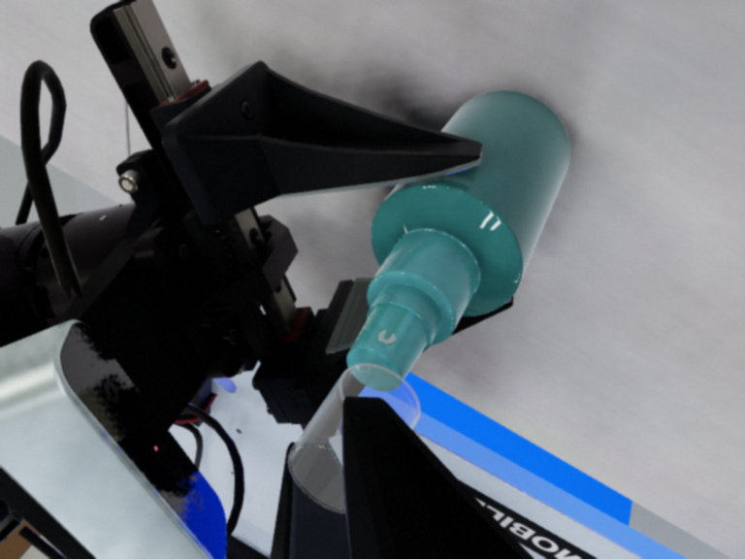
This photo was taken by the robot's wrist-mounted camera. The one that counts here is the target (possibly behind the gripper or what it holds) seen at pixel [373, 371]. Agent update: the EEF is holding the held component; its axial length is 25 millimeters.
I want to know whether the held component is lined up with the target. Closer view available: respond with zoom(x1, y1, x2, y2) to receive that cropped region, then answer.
zoom(250, 270, 480, 500)
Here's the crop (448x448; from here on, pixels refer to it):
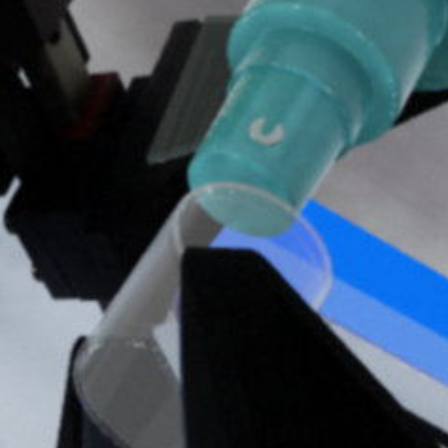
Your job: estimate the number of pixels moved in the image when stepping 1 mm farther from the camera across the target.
4.7
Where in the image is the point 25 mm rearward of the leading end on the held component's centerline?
x=152, y=410
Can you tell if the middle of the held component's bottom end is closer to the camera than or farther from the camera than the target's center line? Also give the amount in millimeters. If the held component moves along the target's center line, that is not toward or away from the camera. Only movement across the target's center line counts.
farther, 1.9 mm
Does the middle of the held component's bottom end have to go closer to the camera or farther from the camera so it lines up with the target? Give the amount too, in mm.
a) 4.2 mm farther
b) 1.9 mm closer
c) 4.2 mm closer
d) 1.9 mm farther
b
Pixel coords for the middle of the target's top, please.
x=239, y=197
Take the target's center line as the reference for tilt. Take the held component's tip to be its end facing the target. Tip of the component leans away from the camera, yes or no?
Yes
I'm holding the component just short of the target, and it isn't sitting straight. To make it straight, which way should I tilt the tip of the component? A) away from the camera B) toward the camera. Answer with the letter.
B
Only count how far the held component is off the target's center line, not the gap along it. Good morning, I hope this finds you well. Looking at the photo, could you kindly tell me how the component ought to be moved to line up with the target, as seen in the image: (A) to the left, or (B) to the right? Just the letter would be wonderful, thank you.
A
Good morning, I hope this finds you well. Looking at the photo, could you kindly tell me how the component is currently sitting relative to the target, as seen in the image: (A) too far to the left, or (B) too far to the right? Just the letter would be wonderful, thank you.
B
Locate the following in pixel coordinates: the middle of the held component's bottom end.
x=251, y=251
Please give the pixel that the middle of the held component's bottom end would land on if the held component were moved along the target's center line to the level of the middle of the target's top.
x=266, y=224
